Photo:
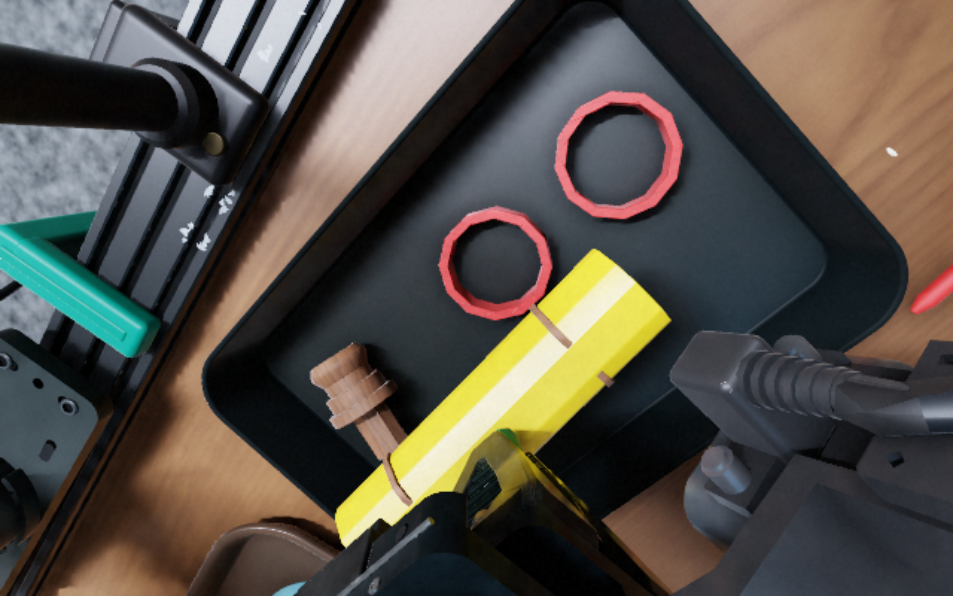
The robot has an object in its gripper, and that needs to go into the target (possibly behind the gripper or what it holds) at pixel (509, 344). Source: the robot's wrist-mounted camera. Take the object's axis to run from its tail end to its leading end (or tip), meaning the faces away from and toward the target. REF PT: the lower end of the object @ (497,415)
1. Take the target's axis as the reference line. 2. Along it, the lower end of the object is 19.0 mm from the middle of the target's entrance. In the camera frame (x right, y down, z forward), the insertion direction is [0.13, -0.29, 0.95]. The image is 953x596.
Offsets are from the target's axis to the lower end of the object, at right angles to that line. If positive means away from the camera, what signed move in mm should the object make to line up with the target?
-24.1 mm

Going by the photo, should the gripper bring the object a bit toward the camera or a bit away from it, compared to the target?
A bit toward the camera, 24.1 mm.

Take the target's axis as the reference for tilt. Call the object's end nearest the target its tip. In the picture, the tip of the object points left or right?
left

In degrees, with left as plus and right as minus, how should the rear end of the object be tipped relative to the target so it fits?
+12°

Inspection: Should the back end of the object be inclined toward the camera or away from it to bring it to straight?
The back end should be inclined 5° away from the camera.

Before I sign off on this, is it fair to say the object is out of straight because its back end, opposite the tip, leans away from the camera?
No

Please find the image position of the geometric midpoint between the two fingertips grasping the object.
(497,455)

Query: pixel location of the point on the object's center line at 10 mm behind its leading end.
(500,427)

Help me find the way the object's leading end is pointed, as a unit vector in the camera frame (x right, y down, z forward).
[-0.09, -0.24, 0.97]

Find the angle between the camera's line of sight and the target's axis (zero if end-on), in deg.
22°

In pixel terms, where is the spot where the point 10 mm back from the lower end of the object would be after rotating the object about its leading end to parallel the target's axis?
(494,428)

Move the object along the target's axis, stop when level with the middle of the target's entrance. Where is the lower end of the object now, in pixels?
(501,394)
